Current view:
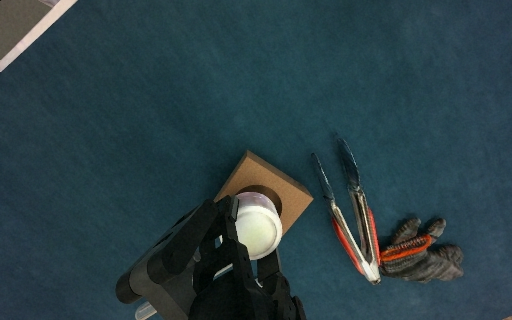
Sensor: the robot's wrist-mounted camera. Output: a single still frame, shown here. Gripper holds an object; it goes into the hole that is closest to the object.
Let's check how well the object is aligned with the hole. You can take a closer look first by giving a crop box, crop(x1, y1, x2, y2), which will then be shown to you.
crop(190, 130, 320, 260)
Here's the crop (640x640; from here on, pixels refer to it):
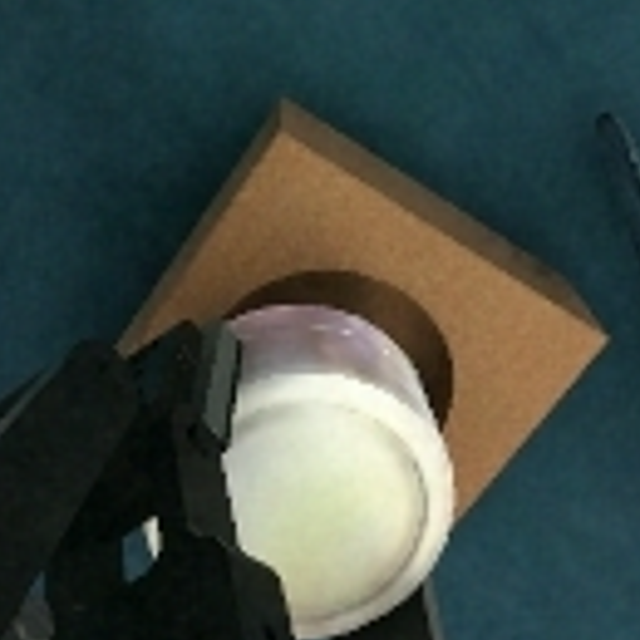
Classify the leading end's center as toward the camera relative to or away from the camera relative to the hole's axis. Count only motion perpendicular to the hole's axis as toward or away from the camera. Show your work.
Leading end at (293, 425), hole at (326, 387)
Gap along the axis ≈ 10.4 mm
Pushed straight in, it lands at (293, 399)
Its miss has a component of 10.2 px away from the camera
Scale that way ≈ 3.75 px/mm
Offset = 10.2 / 3.75 = 2.7 mm
Answer: away
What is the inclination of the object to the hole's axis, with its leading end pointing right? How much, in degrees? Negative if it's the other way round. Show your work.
Leading end at (293, 425)
30 mm back along its center line: (301, 511)
If it were straight, that would be at (292, 518)
The difference has a component of 9.6 px right
At about 5.27 px/mm, that's 9.6 / 5.27 = 1.8 mm
Its rear end leans asin(1.8 / 30) = 3° that way, so its leading end points left
Answer: -3
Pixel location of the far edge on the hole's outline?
(328, 496)
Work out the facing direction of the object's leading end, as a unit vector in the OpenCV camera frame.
[-0.09, -0.23, 0.97]
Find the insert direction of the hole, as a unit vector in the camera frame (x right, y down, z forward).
[-0.03, -0.28, 0.96]
